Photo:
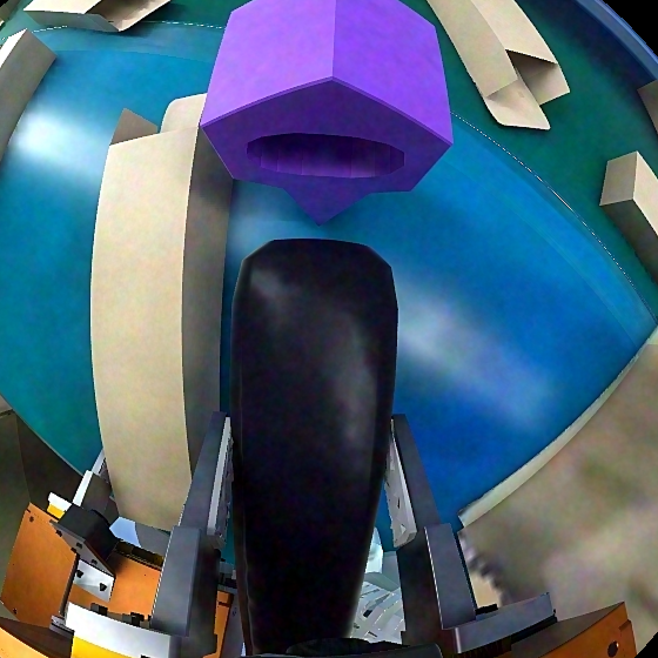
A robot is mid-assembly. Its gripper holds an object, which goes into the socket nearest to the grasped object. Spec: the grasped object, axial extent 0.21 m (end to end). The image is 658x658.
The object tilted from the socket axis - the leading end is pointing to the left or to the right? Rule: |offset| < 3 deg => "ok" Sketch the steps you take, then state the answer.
Leading end at [318, 243]
50 mm back along its center line: [309, 398]
If it were straight, that would be at [307, 394]
The difference has a component of 2.2 px to the right
At about 3.07 px/mm, that's 2.2 / 3.07 = 0.7 mm
Its rear end leans asin(0.7 / 50) = 1° that way, so its leading end points to the left
Final answer: ok
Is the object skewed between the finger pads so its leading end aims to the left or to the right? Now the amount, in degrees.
Right, 2 deg
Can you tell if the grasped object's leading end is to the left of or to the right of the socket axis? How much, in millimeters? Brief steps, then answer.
Leading end at [318, 243], socket at [324, 158]
Gap along the axis ≈ 31.3 mm
Pushed straight in, it lands at [323, 158]
Its miss has a component of 1.0 px to the left
Scale that way ≈ 2.93 px/mm
Offset = 1.0 / 2.93 = 0.3 mm
Final answer: Left, 0.3 mm
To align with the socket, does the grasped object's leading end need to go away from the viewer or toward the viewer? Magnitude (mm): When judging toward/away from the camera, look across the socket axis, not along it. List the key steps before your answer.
Leading end at [318, 243], socket at [324, 158]
Gap along the axis ≈ 31.3 mm
Pushed straight in, it lands at [323, 158]
Its miss has a component of 0.0 px away from the viewer
Scale that way ≈ 1.26 px/mm
Offset = 0.0 / 1.26 = 0.0 mm
Final answer: 0.0 mm
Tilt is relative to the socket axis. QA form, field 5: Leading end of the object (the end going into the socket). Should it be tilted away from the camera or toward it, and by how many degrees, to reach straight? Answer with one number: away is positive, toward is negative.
-6°
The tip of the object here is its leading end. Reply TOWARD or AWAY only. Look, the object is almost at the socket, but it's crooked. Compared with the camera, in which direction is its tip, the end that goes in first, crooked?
AWAY
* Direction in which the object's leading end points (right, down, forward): [0.06, -1.00, -0.01]
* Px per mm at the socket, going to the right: 2.9
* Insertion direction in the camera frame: [0.07, -0.99, -0.12]
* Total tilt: 6 deg
